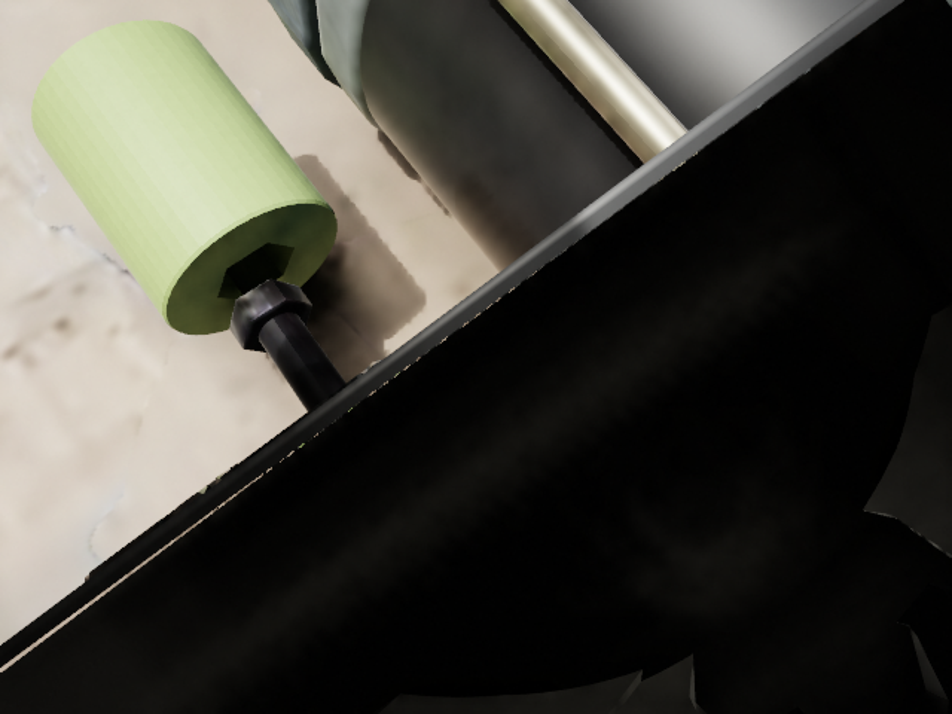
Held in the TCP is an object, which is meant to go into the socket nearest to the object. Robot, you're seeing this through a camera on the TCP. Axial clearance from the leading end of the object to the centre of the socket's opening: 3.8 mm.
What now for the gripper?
Tilt the object's rear end 10° further from the camera, pivoting on its leading end. Shift the object 2.3 mm to the right and 3.6 mm nearer to the camera. Then guide it straight in.
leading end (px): (263, 305)
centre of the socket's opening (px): (256, 272)
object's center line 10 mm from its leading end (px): (293, 348)
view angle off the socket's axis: 64°
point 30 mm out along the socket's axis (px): (363, 416)
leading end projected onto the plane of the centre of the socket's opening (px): (250, 288)
